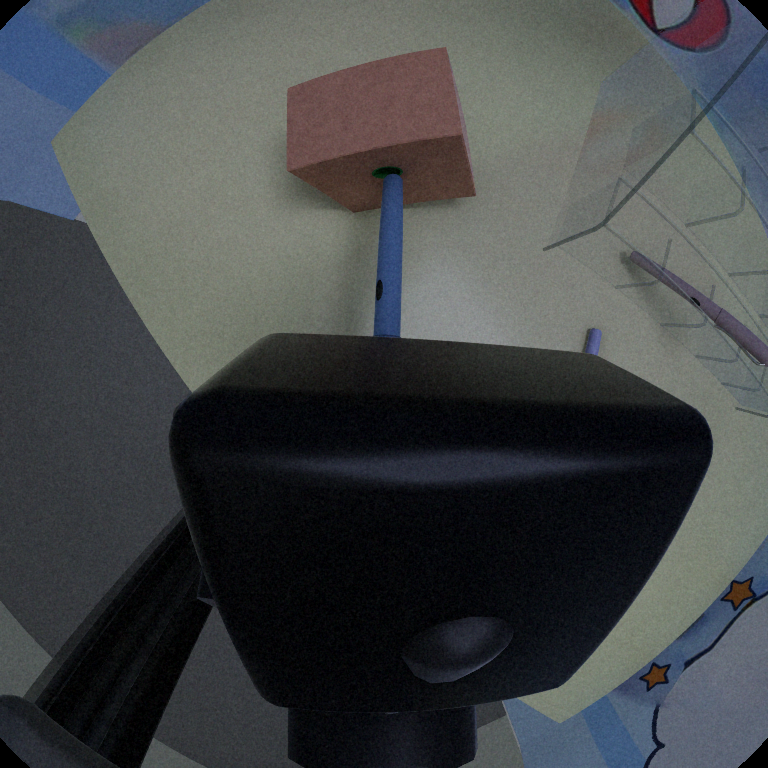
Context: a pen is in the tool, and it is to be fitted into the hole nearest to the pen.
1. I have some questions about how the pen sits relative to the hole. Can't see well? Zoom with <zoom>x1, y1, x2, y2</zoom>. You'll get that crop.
<zoom>330, 150, 430, 250</zoom>
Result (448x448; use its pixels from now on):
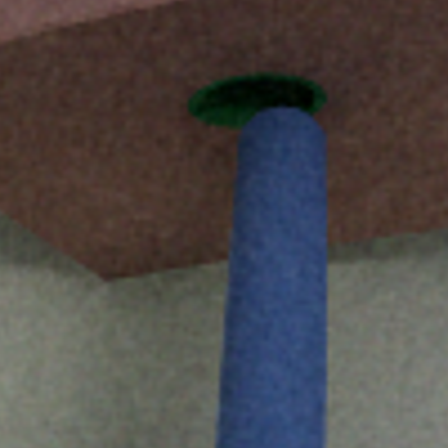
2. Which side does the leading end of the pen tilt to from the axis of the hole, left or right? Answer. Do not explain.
Right
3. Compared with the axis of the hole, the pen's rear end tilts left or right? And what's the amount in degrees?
6° left
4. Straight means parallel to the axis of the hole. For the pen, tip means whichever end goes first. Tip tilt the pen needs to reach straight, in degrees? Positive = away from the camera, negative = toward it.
-12°
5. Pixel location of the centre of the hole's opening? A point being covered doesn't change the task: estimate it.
(257, 101)
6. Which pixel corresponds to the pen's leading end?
(283, 125)
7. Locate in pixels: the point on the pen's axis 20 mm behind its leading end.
(277, 268)
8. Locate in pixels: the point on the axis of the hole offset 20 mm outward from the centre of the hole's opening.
(270, 259)
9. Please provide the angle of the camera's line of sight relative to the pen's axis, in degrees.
55
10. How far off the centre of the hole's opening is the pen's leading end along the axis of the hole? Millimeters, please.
2.4 mm
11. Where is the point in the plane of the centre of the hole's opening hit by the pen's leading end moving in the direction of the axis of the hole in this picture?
(281, 106)
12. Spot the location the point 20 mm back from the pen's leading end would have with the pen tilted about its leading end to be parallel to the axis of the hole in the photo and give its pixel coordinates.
(296, 282)
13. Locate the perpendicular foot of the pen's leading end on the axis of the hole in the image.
(258, 120)
